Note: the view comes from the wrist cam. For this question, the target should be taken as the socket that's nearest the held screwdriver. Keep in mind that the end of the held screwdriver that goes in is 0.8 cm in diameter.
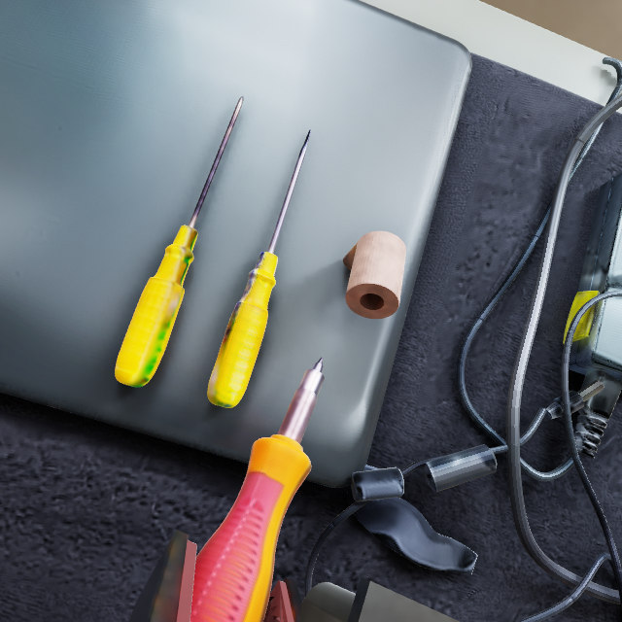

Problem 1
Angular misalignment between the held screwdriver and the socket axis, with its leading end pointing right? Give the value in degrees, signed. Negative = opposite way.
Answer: +7

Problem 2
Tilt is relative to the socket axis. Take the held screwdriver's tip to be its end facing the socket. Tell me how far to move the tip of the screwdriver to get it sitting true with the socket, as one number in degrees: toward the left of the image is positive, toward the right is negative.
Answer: 7°

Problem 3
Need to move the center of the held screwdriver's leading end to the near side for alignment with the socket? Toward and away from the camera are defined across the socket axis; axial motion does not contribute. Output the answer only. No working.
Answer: Yes

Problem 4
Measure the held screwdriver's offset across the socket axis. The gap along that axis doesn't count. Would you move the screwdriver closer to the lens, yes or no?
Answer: Yes
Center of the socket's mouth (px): (371, 301)
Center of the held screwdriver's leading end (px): (322, 357)
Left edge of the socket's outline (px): (359, 299)
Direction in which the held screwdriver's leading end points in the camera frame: [0.33, -0.72, 0.60]
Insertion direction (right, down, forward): [0.21, -0.75, 0.62]
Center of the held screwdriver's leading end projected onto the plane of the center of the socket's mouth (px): (335, 303)
